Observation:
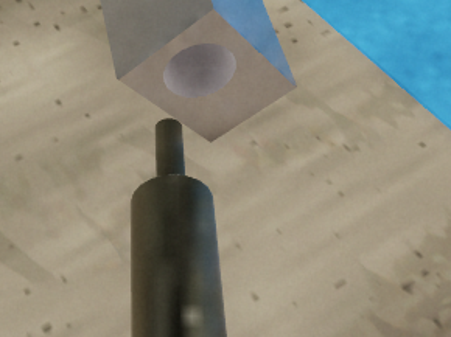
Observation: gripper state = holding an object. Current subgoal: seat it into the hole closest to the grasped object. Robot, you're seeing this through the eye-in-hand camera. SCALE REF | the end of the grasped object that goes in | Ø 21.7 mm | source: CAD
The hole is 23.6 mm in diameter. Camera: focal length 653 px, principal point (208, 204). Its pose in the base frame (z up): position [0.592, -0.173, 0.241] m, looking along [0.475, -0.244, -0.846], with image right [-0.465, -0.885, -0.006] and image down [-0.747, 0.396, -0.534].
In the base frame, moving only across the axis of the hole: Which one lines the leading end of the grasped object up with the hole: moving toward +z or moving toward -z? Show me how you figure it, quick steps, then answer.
Move to the right ≈ 13.7 mm, along [-0.25, -0.96, 0.15]
Move away from the viewer ≈ 8.5 mm, along [-0.04, -0.14, -0.99]
z: 13.7 × 0.15 + 8.5 × -0.99 = -6.4 mm
Final answer: -z
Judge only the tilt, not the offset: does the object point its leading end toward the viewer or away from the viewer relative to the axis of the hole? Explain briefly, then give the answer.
If it were straight, the object would be seen about 51° from end-on
It's seen about 47° from end-on
Its rear end leans 51 - 47 = 4° toward the viewer, so its leading end points away from the viewer
Final answer: Away
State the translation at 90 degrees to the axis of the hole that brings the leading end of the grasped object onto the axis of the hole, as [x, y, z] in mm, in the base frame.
[-3.8, -14.3, -6.4]
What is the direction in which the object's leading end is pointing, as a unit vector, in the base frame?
[0.92, -0.40, -0.07]
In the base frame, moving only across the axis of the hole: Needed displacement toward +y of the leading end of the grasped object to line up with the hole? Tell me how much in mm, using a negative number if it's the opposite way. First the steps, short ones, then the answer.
Move to the right ≈ 13.7 mm, along [-0.25, -0.96, 0.15]
Move away from the viewer ≈ 8.5 mm, along [-0.04, -0.14, -0.99]
y: 13.7 × -0.96 + 8.5 × -0.14 = -14.3 mm
Final answer: -14.3
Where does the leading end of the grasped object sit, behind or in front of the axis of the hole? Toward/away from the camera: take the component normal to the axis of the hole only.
In front
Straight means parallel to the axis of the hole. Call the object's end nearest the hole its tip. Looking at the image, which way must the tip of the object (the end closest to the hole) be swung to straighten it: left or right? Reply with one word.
left
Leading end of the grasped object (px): (168, 127)
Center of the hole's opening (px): (200, 71)
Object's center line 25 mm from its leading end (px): (172, 196)
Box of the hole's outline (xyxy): [163, 43, 235, 97]
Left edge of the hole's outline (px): (164, 81)
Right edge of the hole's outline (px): (236, 61)
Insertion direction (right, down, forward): [-0.22, -0.82, 0.52]
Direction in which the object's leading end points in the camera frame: [-0.07, -0.81, 0.59]
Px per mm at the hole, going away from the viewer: 2.2
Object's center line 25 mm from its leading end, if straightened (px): (186, 198)
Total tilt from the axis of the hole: 9°
